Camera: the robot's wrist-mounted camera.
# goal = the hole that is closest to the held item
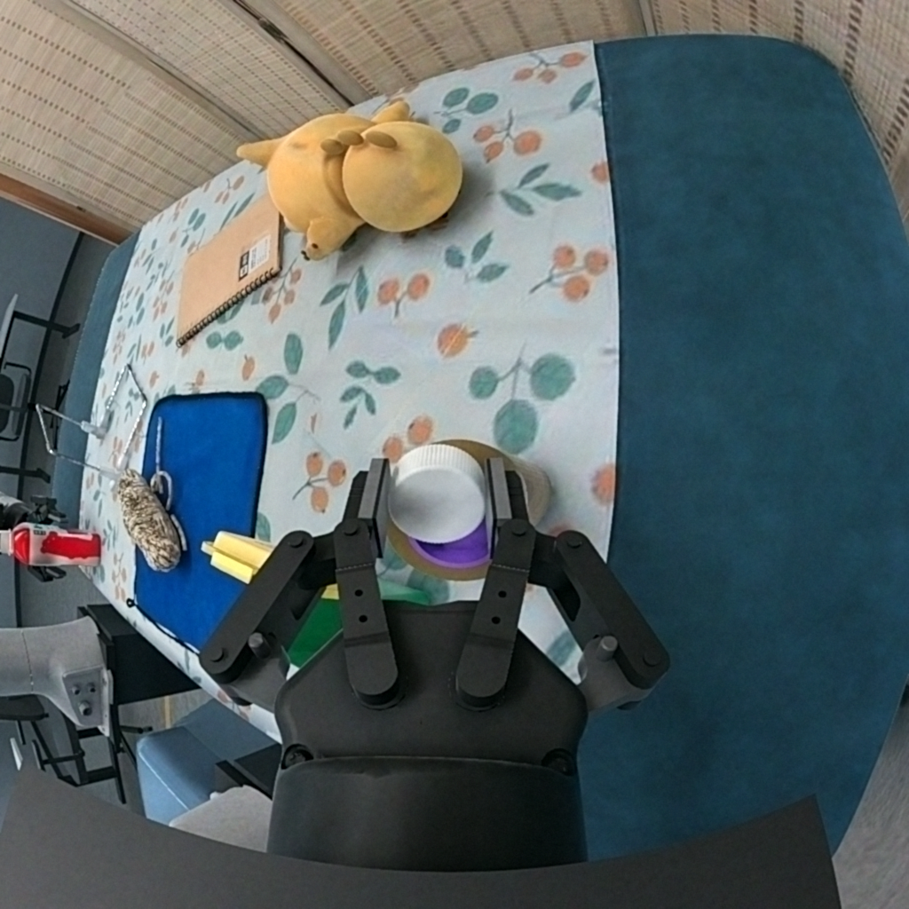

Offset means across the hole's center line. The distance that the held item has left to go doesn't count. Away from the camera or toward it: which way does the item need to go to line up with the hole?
away
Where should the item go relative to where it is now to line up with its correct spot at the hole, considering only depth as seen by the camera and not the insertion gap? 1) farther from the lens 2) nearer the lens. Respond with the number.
1
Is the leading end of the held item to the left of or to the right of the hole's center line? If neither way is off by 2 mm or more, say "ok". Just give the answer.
left
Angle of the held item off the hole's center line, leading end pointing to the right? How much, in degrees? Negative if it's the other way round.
-6
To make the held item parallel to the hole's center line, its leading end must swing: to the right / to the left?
right
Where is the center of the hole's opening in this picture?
[455, 532]
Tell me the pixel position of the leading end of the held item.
[437, 484]
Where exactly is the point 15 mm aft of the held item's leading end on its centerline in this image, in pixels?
[436, 505]
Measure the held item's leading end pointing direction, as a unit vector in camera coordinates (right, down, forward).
[0.00, -0.53, 0.85]
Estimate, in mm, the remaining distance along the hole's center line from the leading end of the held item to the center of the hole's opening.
2 mm
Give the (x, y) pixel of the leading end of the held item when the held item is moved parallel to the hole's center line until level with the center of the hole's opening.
[438, 481]
